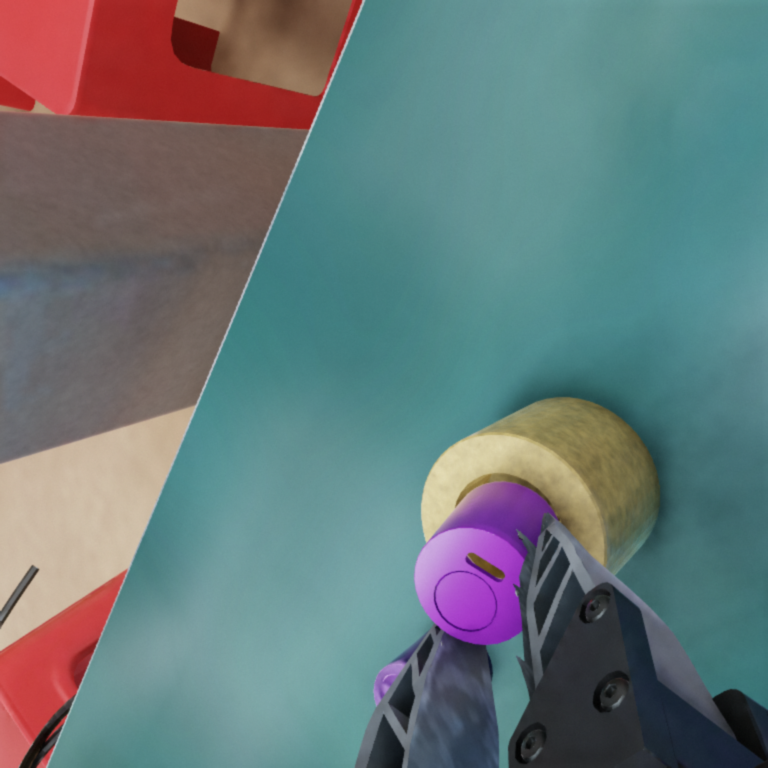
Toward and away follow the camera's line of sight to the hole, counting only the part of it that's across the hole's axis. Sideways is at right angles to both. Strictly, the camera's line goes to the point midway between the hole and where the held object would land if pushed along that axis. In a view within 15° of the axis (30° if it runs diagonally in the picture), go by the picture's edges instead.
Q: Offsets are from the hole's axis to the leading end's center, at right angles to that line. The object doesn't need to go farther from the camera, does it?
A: Yes, it does.
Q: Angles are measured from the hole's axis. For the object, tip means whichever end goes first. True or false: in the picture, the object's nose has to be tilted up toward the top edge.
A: False
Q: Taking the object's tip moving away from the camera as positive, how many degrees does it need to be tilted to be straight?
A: -9.0°
